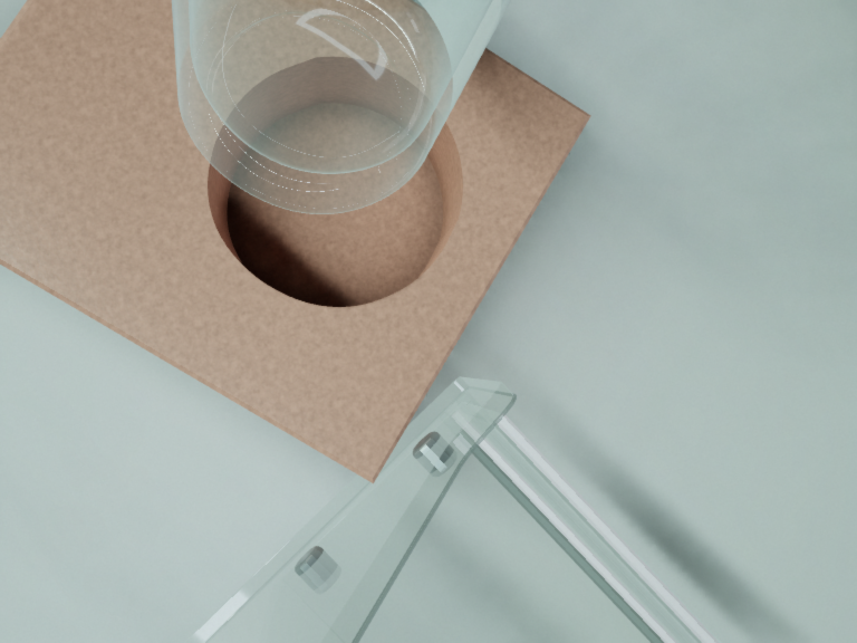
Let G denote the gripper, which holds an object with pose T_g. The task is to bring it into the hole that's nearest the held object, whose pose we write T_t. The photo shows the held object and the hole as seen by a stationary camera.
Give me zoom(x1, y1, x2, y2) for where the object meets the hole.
zoom(120, 0, 610, 490)
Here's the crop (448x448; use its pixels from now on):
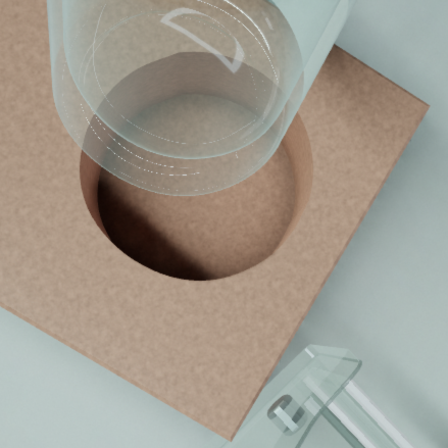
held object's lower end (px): x=174, y=92
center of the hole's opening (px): x=198, y=166
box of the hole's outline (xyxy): [79, 51, 312, 280]
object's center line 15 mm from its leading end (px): x=184, y=46
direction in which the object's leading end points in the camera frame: [-0.25, 0.26, 0.93]
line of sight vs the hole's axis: 13°
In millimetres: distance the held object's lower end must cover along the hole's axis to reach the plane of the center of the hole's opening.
Hard to tell from nearly end-on: roughly 0 to 14 mm. A look from the side would help.
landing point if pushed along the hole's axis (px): x=175, y=100
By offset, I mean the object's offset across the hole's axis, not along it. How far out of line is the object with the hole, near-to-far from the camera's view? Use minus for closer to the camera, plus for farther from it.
+13.0 mm
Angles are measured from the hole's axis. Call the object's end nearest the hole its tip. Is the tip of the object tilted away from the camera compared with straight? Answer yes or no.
no
